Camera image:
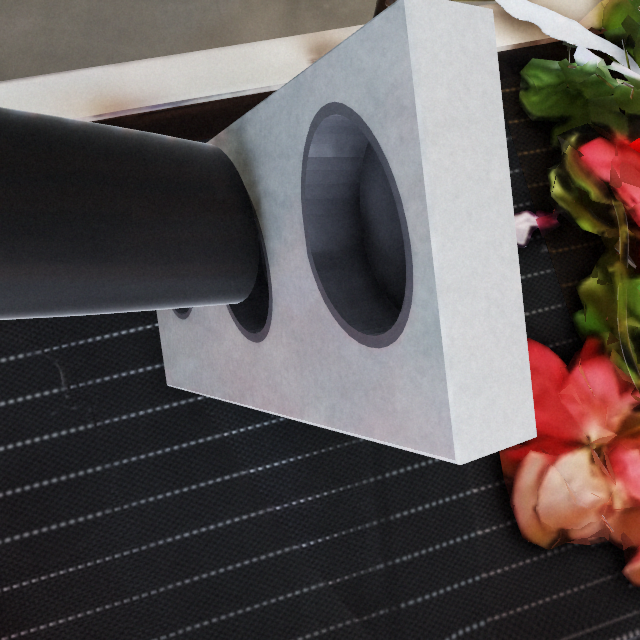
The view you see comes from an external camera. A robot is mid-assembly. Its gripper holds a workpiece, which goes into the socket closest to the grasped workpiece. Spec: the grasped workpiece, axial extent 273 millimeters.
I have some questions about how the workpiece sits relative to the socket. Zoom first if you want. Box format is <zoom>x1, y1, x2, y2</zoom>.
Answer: <zoom>0, 60, 390, 450</zoom>
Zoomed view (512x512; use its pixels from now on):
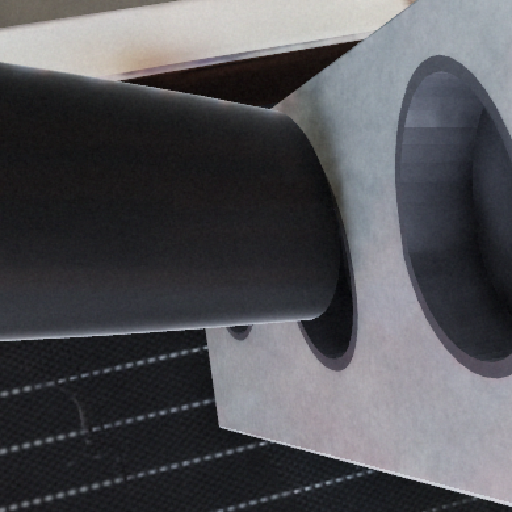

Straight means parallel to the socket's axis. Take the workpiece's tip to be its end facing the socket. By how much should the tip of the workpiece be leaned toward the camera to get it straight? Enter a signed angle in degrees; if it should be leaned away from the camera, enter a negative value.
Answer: 11°

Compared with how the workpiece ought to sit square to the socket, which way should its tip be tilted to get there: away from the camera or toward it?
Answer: Toward it

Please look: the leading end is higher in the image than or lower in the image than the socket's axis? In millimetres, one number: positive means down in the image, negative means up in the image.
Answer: -8.4

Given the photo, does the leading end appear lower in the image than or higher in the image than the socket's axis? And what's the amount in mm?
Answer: 8.4 mm higher

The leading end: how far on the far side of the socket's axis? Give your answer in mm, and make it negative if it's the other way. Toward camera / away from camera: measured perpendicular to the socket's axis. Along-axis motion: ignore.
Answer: -2.2

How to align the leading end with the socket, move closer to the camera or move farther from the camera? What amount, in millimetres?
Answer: 2.2 mm farther

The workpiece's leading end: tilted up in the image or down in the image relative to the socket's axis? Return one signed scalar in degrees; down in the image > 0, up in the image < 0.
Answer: 5

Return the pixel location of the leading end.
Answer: (292, 216)

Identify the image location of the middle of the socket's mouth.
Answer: (313, 255)

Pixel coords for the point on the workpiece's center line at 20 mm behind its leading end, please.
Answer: (203, 212)

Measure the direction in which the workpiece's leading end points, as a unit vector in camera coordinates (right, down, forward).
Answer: [0.73, -0.07, 0.68]

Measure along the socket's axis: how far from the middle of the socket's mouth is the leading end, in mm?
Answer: 4.8 mm

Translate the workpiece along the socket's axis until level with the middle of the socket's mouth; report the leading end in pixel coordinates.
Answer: (313, 214)
